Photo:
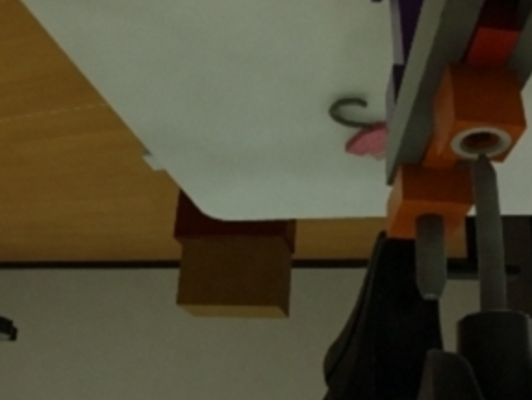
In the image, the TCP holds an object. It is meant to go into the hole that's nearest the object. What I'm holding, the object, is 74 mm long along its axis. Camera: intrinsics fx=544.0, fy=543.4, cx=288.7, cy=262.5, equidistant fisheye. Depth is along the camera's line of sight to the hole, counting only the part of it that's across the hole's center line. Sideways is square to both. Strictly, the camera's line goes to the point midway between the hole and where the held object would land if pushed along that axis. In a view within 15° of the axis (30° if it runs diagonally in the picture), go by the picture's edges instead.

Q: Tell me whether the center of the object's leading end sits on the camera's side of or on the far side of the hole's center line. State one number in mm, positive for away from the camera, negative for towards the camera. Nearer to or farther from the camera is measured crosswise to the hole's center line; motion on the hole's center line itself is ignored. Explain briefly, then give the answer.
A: Leading end at (482, 155), hole at (481, 143)
Gap along the axis ≈ 2.1 mm
Pushed straight in, it lands at (481, 147)
Its miss has a component of 4.3 px away from the camera
Scale that way ≈ 2.01 px/mm
Offset = 4.3 / 2.01 = 2.1 mm
Final answer: +2.1

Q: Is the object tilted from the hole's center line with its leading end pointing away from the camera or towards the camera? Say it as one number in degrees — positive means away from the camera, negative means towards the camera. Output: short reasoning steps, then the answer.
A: If it were straight, the object would be seen about 61° from end-on
It's seen about 62° from end-on
Its rear end leans 62 - 61 = 1° away from the camera, so its leading end points towards the camera
Final answer: -1

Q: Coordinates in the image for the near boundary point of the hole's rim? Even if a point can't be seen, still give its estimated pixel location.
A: (479, 132)

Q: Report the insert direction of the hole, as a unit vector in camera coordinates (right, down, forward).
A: [0.05, -0.95, 0.30]

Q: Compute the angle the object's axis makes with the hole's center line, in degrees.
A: 1
